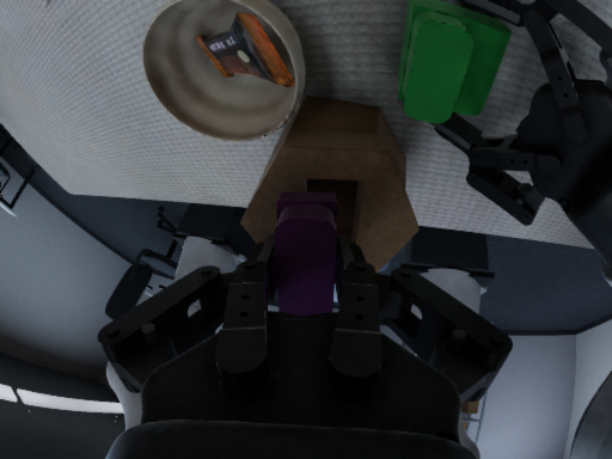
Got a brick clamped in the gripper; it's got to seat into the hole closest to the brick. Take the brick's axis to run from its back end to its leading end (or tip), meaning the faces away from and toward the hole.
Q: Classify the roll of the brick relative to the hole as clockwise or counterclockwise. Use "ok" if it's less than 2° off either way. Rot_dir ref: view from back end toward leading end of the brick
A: ok
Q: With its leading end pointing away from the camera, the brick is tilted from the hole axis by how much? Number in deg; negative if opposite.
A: 11
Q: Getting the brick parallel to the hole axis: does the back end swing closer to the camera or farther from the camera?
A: Farther
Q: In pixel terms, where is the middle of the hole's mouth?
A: (331,226)
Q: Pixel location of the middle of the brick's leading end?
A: (307,242)
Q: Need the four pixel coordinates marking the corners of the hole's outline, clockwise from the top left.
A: (305,178), (364,181), (352,265), (304,263)
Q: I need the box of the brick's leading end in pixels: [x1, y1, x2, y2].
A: [280, 191, 335, 284]
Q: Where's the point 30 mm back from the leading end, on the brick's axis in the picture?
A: (306,268)
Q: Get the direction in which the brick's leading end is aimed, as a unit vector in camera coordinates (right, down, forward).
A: [0.03, -0.39, 0.92]
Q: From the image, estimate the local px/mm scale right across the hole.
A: 1.5
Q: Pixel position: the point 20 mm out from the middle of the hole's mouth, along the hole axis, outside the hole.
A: (332,245)
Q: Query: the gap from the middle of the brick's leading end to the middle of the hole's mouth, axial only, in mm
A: 17.3 mm
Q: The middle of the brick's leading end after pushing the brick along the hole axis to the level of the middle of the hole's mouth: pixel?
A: (308,226)
